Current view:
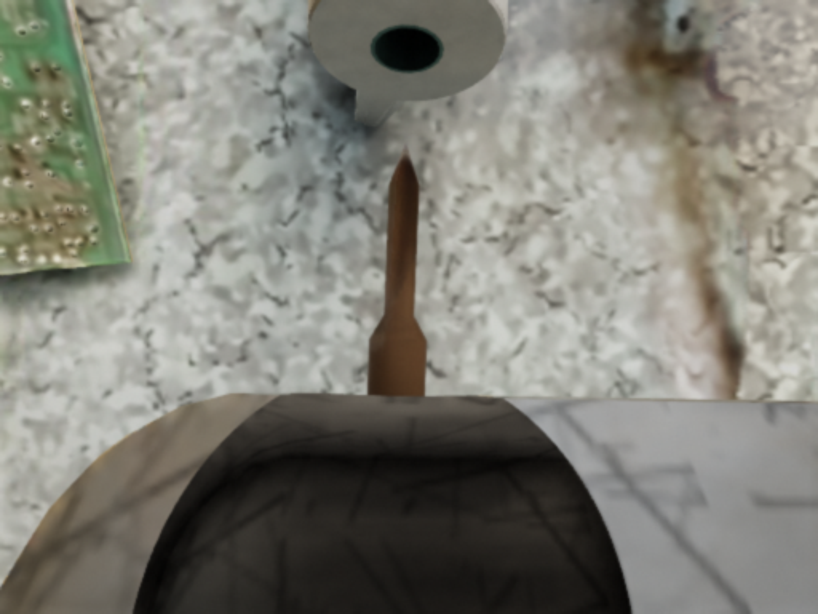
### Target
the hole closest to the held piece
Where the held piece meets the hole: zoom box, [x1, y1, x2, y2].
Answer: [230, 0, 720, 490]
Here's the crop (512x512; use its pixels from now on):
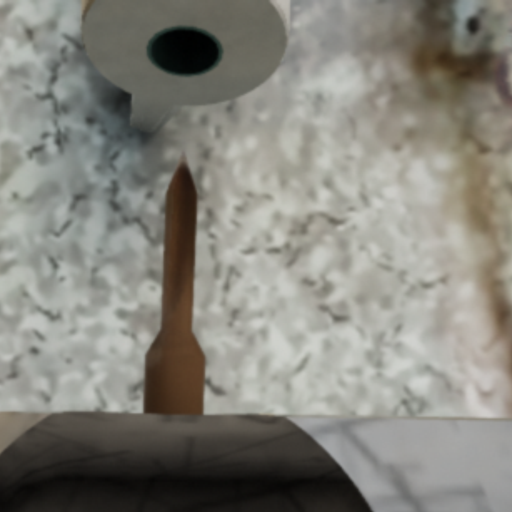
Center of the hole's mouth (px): (184, 53)
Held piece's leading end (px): (183, 148)
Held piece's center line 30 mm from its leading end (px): (176, 342)
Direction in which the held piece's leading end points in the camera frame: [0.04, -1.00, -0.03]
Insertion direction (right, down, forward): [0.03, -1.00, 0.00]
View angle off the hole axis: 57°
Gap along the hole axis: 18.5 mm
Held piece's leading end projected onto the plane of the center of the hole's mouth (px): (186, 28)
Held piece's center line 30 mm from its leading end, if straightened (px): (178, 343)
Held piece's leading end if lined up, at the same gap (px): (181, 163)
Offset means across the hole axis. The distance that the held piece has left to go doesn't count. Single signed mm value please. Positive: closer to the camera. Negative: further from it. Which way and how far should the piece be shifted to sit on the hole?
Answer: -6.0
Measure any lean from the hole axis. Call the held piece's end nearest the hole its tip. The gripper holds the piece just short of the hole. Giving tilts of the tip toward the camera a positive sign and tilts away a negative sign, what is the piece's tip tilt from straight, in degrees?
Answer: +2°
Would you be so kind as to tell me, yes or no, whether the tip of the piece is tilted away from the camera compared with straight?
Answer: No
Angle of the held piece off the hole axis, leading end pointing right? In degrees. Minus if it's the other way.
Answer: 1
